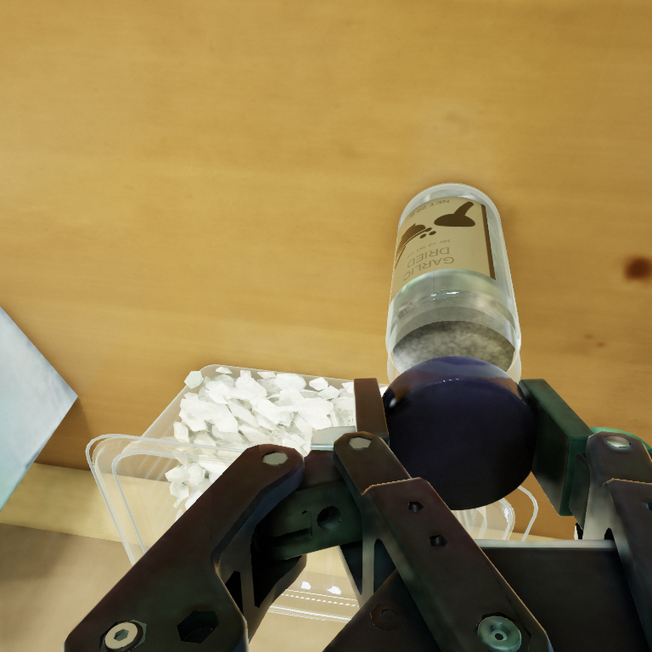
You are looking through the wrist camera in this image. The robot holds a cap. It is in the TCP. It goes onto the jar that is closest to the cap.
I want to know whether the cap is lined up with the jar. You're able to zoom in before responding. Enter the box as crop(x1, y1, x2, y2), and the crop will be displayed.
crop(310, 280, 600, 570)
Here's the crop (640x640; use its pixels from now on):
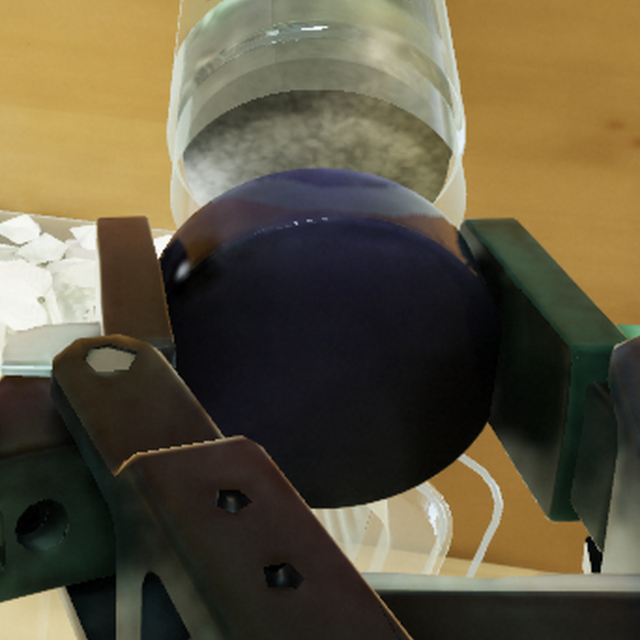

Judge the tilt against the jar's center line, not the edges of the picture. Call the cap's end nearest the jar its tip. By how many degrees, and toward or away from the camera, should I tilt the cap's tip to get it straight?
14 degrees, toward the camera.

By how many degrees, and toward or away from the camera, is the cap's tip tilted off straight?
14 degrees, away from the camera.

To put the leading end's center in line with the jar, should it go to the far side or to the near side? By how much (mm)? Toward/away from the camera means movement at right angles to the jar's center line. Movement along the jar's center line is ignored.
Near side, 10.1 mm

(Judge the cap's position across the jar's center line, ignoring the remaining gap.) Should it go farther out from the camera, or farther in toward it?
Farther in toward the camera, 10.1 mm.

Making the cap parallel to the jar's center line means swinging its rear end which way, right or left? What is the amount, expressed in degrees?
Left, 6°

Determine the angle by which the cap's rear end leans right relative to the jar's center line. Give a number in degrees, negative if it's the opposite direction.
6
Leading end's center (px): (311, 314)
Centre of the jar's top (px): (313, 163)
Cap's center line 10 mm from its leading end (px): (321, 359)
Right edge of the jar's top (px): (450, 161)
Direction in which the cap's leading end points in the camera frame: [0.08, -0.41, 0.91]
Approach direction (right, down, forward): [0.15, -0.62, 0.77]
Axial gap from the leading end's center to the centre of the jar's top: 19.2 mm
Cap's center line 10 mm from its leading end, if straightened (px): (312, 373)
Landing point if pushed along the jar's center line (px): (309, 215)
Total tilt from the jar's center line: 15°
